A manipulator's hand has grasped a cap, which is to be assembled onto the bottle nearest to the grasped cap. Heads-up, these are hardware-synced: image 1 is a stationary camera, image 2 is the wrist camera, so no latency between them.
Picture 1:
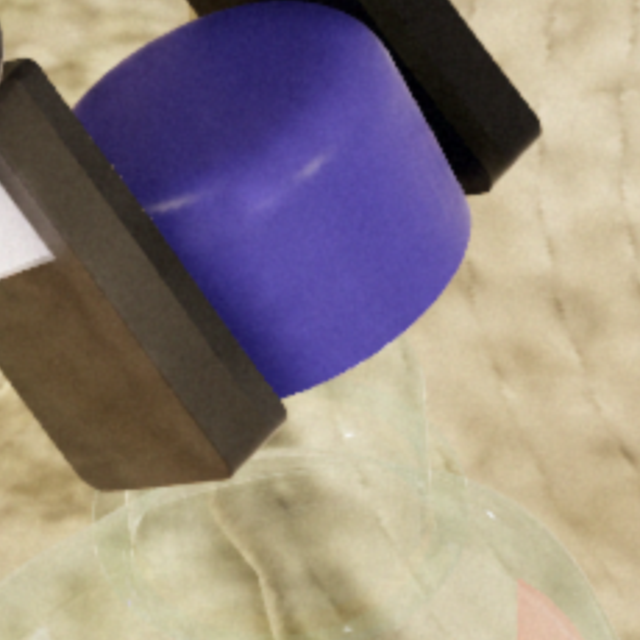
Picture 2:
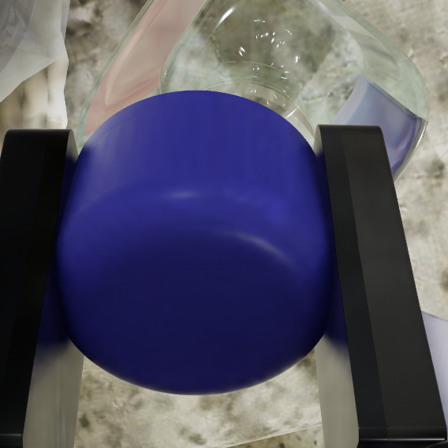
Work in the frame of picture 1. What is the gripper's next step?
Swing the cap's tail end 19.7° right and 11.2° closer to the camera, pivoting on its leading end. Move the cap 2.8 mm left and 2.5 mm closer to the camera. Then guide it straight on.
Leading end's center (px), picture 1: [296, 287]
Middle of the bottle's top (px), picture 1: [270, 393]
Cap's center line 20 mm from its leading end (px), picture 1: [196, 98]
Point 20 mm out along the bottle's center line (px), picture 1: [255, 218]
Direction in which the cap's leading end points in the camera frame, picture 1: [0.42, 0.75, 0.51]
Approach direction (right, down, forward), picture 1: [0.09, 0.70, 0.71]
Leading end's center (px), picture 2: [198, 199]
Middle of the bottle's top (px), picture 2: [233, 185]
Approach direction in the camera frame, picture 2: [0.07, -0.24, 0.97]
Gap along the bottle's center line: 9.4 mm
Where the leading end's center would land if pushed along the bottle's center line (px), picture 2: [206, 181]
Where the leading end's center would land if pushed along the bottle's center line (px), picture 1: [302, 369]
